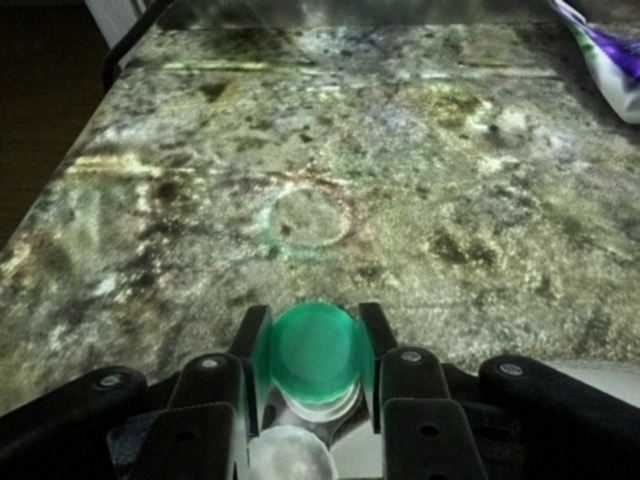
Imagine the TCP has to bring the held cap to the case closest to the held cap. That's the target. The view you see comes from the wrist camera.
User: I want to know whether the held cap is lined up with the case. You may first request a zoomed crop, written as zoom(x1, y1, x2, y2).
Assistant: zoom(170, 270, 380, 480)
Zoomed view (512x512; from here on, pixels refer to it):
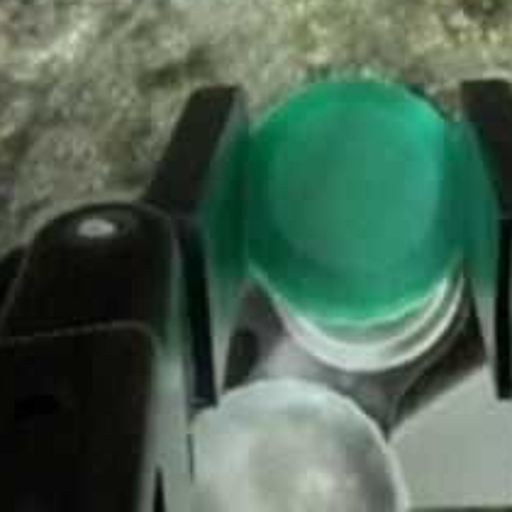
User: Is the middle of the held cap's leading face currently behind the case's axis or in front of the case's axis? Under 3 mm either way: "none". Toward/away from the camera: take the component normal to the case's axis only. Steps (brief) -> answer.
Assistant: Leading end at (352, 202), case at (363, 254)
Gap along the axis ≈ 4.1 mm
Pushed straight on, it lands at (355, 212)
Its miss has a component of 42.1 px away from the viewer
Scale that way ≈ 7.26 px/mm
Offset = 42.1 / 7.26 = 5.8 mm
=> Behind
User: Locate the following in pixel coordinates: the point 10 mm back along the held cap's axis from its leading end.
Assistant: (352, 182)
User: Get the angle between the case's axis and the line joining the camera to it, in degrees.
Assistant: 16 degrees
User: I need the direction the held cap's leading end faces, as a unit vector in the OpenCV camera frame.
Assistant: [-0.02, 0.51, 0.86]
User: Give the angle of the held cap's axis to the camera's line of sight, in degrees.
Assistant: 15 degrees
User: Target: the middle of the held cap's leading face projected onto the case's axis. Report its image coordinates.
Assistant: (360, 245)
